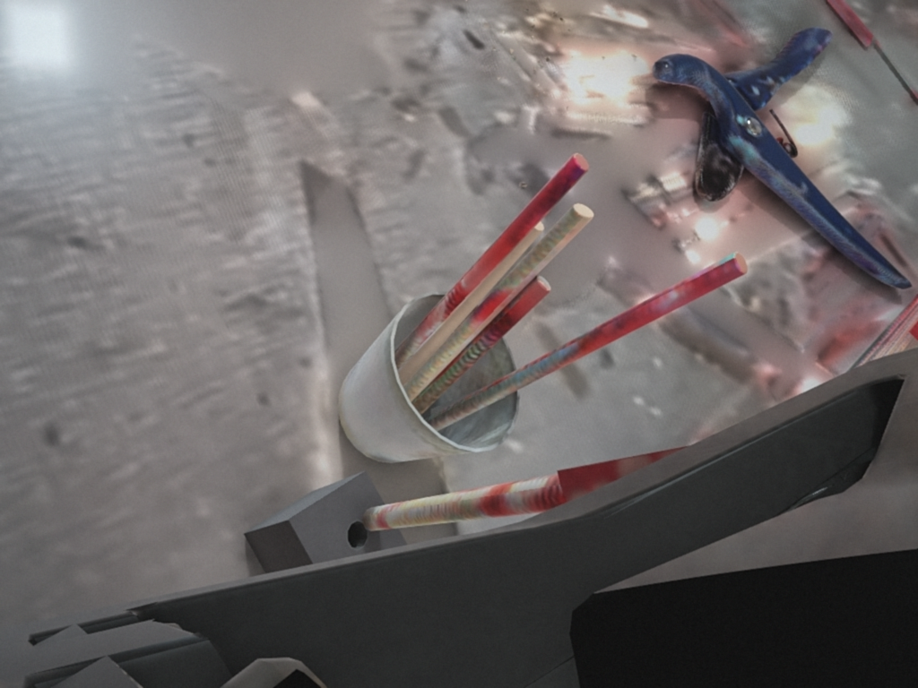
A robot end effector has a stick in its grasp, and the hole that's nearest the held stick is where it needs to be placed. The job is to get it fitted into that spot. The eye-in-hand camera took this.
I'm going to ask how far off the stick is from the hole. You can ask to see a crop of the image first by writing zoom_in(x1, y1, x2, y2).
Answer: zoom_in(310, 460, 410, 560)
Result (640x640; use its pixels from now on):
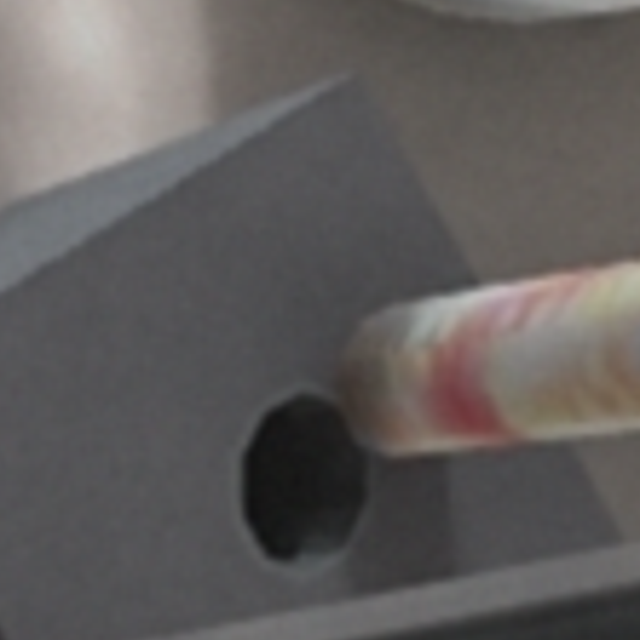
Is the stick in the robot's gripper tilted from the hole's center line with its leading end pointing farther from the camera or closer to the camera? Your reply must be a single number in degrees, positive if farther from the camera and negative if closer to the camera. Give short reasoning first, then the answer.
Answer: Leading end at (386, 381)
20 mm back along its center line: (586, 352)
If it were straight, that would be at (604, 329)
The difference has a component of 22.3 px closer to the camera
At about 25.87 px/mm, that's 22.3 / 25.87 = 0.9 mm
Its rear end leans asin(0.9 / 20) = 3° that way, so its leading end points farther from the camera
=> 3
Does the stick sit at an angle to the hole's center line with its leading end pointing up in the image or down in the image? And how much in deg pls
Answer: 2 degrees up
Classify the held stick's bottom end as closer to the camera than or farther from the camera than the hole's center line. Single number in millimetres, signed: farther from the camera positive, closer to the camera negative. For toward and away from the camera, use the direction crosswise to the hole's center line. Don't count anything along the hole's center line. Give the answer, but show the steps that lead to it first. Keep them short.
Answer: Leading end at (386, 381), hole at (304, 480)
Gap along the axis ≈ 0.7 mm
Pushed straight in, it lands at (379, 382)
Its miss has a component of 91.7 px farther from the camera
Scale that way ≈ 24.35 px/mm
Offset = 91.7 / 24.35 = 3.8 mm
=> 3.8
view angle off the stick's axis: 21 degrees
